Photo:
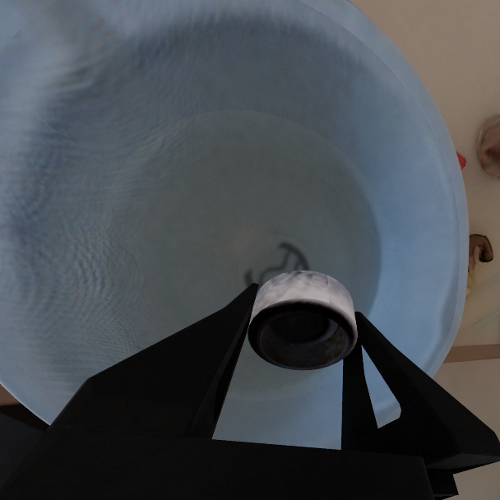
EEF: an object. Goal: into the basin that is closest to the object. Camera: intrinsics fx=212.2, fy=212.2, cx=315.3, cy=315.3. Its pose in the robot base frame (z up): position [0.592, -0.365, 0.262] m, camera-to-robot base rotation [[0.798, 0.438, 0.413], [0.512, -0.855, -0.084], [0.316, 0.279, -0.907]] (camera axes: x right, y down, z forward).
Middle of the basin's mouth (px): (289, 289)
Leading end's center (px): (303, 313)
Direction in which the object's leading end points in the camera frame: [-0.03, -0.69, 0.73]
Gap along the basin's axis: 20.4 mm
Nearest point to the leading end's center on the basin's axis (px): (297, 295)
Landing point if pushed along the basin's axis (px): (295, 305)
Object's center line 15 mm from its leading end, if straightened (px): (311, 321)
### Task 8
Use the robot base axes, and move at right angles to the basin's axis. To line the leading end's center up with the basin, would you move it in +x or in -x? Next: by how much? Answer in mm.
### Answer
8.4 mm -x
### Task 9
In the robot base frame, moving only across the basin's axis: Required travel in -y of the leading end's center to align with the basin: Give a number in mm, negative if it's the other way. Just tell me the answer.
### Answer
-6.9
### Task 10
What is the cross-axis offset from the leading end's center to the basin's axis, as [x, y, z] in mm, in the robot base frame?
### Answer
[-8.4, 6.9, 0.0]
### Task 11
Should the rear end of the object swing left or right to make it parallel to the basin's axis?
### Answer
Right
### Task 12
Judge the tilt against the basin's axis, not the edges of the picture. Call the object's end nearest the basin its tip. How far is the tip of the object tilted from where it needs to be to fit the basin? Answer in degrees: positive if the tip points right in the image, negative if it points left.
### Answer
+15.0°
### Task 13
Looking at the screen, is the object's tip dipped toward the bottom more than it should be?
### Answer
No
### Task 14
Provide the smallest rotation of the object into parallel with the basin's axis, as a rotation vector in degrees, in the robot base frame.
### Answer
[-31, -1, 0]
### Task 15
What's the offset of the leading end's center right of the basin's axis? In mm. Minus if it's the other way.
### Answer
+3.4
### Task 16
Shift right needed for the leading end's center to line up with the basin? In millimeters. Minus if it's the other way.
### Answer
-3.4
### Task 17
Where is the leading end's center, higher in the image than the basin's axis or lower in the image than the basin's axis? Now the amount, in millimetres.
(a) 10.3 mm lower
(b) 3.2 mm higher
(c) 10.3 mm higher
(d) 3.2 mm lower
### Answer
a
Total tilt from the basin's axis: 30.8°
